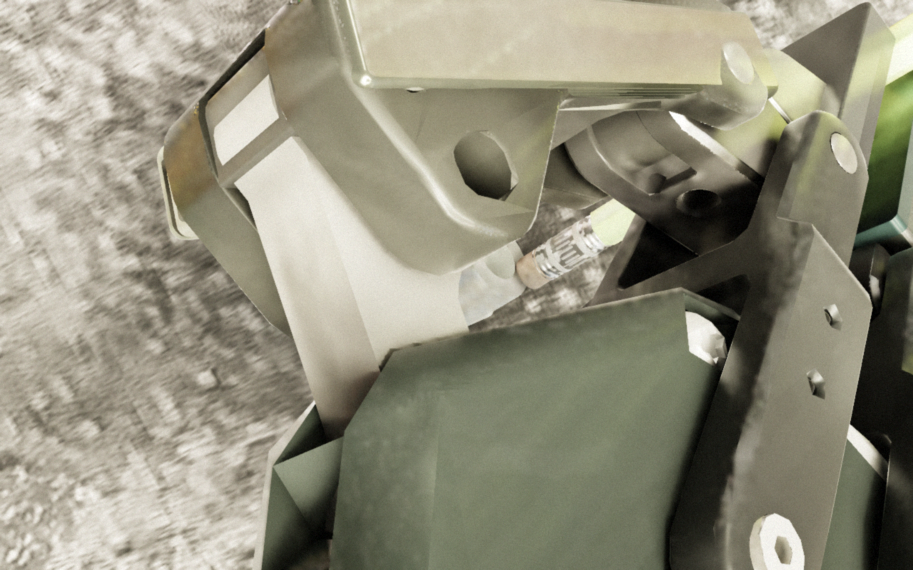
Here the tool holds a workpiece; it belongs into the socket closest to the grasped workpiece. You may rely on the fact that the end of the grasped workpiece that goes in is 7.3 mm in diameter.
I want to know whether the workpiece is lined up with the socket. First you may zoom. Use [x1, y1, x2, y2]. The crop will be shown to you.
[430, 170, 660, 400]
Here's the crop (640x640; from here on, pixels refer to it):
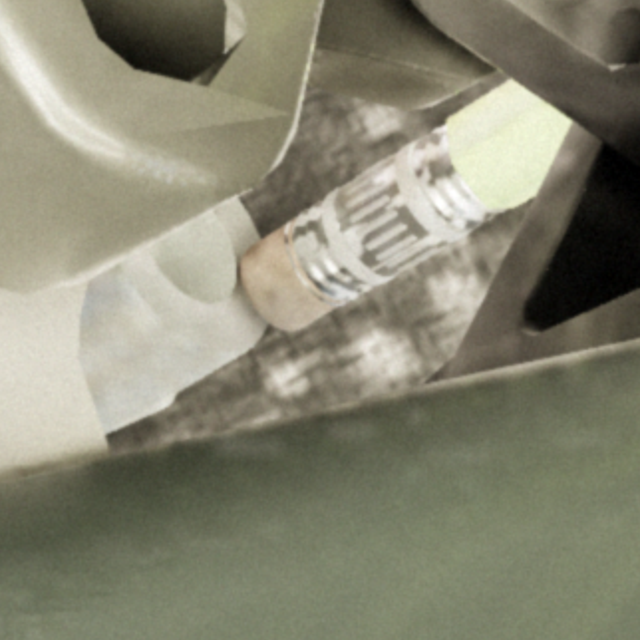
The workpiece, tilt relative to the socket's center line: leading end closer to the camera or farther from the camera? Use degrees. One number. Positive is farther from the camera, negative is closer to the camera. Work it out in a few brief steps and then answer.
If it were straight, the workpiece would be seen about 57° from end-on
It's seen about 58° from end-on
Its back end leans 58 - 57 = 1° farther from the camera, so its leading end points closer to the camera
Answer: -1
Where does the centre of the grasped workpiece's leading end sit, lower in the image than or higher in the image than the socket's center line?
Lower
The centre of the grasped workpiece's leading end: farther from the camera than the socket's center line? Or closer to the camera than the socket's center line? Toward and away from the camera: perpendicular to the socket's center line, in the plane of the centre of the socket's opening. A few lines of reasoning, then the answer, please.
Leading end at [269, 290], socket at [187, 240]
Gap along the axis ≈ 0.5 mm
Pushed straight in, it lands at [264, 293]
Its miss has a component of 37.4 px farther from the camera
Scale that way ≈ 7.8 px/mm
Offset = 37.4 / 7.8 = 4.8 mm
Answer: Farther
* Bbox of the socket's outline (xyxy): [137, 179, 236, 303]
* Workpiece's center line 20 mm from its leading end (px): [487, 159]
